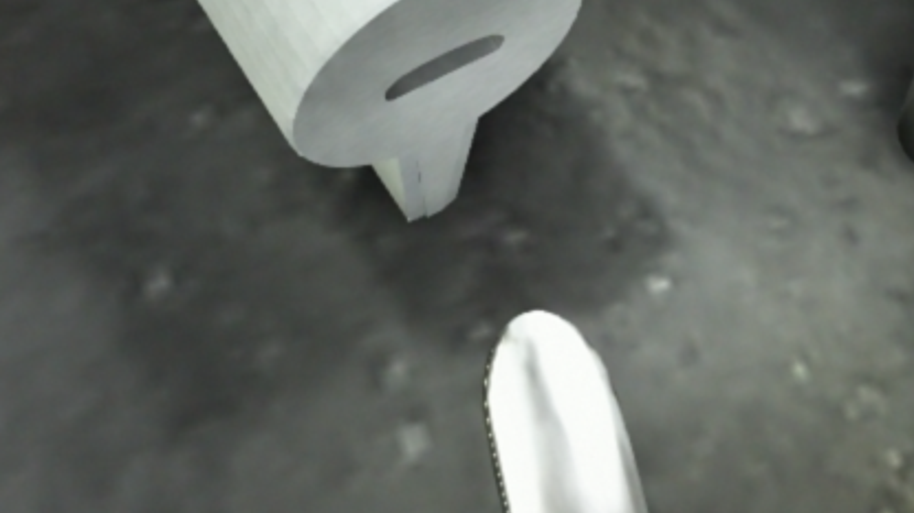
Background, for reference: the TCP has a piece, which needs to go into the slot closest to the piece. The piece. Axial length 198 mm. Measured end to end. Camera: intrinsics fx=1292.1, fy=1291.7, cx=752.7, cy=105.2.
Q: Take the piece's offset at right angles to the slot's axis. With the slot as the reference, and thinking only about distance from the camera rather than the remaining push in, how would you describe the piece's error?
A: Closer to the camera than the target

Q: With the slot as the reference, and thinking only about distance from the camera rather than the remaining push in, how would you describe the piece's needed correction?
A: Further from the camera

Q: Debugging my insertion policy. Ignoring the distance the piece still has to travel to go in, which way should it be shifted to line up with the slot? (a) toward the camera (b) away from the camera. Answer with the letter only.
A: b

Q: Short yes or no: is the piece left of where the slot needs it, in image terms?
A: Yes

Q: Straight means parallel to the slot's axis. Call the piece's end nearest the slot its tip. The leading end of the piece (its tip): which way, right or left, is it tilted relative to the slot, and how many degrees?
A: Right, 19°

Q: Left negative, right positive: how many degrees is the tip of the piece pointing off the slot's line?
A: 19°

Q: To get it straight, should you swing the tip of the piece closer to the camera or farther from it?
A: closer

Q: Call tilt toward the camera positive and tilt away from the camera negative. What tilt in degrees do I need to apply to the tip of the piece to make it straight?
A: +6°

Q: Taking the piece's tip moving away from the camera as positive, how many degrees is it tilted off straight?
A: 6°
